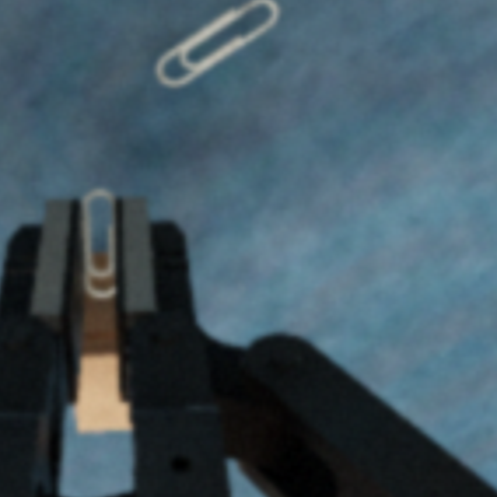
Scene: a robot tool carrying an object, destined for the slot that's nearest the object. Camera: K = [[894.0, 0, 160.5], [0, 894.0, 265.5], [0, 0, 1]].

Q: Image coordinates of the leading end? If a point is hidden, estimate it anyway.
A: (103, 296)
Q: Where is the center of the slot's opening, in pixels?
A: (106, 335)
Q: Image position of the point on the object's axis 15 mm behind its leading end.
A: (100, 243)
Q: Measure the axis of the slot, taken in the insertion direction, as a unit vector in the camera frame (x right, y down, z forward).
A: [0.01, 0.77, 0.64]
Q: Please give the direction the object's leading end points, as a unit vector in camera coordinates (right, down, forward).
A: [0.00, 0.75, 0.66]
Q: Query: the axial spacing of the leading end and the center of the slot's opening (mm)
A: 10
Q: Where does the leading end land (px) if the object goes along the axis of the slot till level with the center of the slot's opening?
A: (105, 328)
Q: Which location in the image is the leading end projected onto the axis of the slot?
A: (103, 303)
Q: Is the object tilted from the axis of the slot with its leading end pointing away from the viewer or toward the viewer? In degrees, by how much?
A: 2 degrees away
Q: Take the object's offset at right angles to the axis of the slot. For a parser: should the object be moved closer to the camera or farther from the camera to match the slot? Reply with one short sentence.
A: It should be moved closer to the camera.
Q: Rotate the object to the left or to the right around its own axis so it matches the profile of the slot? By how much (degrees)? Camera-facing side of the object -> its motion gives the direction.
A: Unclear from this view: somewhere between 11 degrees left and 23 degrees right. I'd look again from closer, or from another side.
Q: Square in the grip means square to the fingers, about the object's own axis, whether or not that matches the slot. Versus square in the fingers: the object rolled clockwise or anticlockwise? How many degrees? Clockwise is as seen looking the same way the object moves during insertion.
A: Hard to tell from this view: probably between 27 degrees clockwise and 7 degrees anticlockwise. I'd look again from closer, or from another side.
